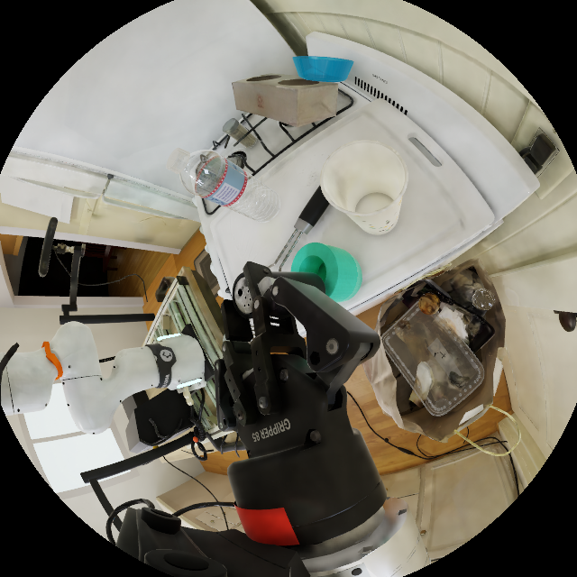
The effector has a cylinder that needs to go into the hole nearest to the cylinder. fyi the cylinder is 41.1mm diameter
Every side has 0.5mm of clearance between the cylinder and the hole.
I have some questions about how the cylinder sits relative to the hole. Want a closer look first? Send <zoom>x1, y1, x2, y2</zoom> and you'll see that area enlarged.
<zoom>220, 230, 360, 370</zoom>
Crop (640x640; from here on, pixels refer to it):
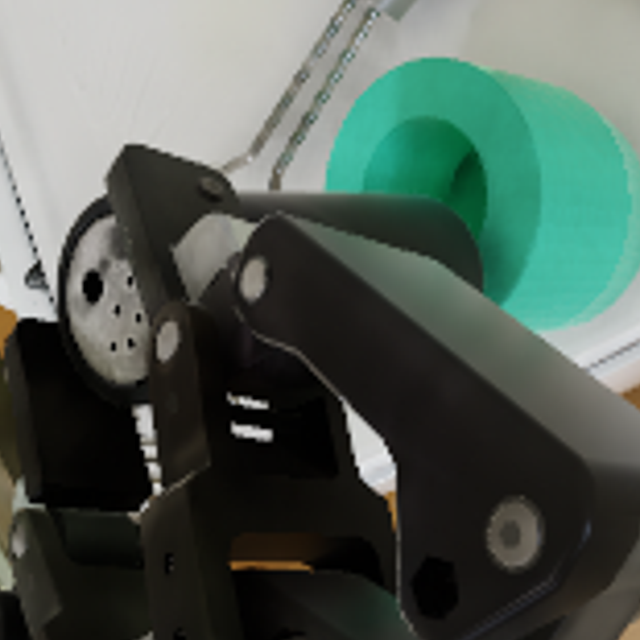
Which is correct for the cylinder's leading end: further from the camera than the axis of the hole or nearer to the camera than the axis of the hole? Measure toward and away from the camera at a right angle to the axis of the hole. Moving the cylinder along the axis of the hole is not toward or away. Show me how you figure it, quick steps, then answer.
Leading end at (414, 277), hole at (420, 199)
Gap along the axis ≈ 6.1 mm
Pushed straight in, it lands at (430, 277)
Its miss has a component of 12.6 px nearer to the camera
Scale that way ≈ 3.04 px/mm
Offset = 12.6 / 3.04 = 4.1 mm
So: nearer
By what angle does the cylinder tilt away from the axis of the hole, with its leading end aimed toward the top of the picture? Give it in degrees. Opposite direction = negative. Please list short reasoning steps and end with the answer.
Leading end at (414, 277)
50 mm back along its center line: (278, 287)
If it were straight, that would be at (256, 279)
The difference has a component of 6.7 px toward the bottom of the picture
At about 4.85 px/mm, that's 6.7 / 4.85 = 1.4 mm
Its tail end leans asin(1.4 / 50) = 2° that way, so its leading end points toward the top of the picture
So: 2
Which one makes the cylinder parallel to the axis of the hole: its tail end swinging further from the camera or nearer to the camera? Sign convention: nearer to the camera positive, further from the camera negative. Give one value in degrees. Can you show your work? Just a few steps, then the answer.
If it were straight, the cylinder would be seen about 41° from end-on
It's seen about 34° from end-on
Its tail end leans 41 - 34 = 7° nearer to the camera, so its leading end points further from the camera
So: -7
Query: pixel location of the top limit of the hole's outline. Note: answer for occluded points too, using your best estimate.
(422, 116)
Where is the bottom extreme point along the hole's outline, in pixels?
(417, 282)
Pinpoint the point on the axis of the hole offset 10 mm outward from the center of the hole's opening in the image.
(393, 197)
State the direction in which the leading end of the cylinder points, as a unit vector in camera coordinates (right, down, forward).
[0.63, -0.04, 0.77]
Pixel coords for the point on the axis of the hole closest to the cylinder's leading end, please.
(404, 198)
